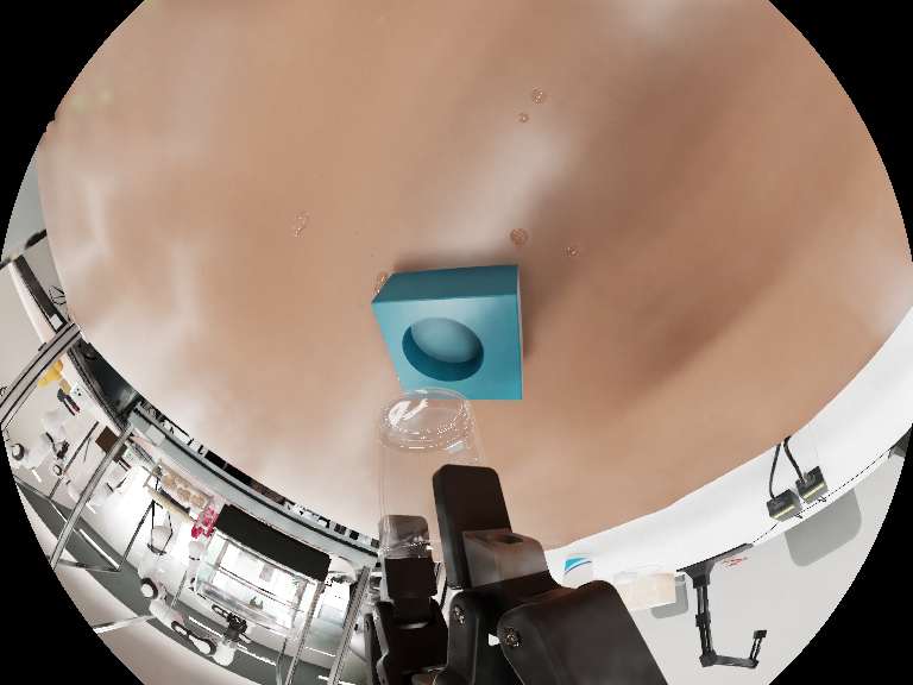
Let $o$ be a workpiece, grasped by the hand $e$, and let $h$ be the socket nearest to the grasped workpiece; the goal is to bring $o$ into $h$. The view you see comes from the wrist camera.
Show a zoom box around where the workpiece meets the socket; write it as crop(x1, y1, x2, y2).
crop(330, 310, 550, 530)
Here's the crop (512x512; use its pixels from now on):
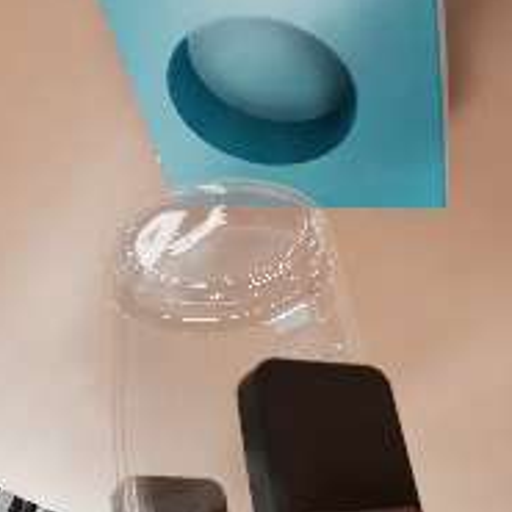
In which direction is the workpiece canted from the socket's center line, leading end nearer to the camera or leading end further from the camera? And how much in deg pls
1° nearer
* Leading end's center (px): [215, 235]
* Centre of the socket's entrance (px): [260, 96]
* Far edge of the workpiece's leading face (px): [198, 287]
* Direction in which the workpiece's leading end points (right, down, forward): [-0.18, -0.71, 0.68]
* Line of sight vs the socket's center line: 42°
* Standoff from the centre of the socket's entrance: 41 mm
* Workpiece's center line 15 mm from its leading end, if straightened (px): [195, 299]
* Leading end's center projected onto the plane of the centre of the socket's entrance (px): [260, 96]
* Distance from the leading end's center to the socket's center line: 0 mm
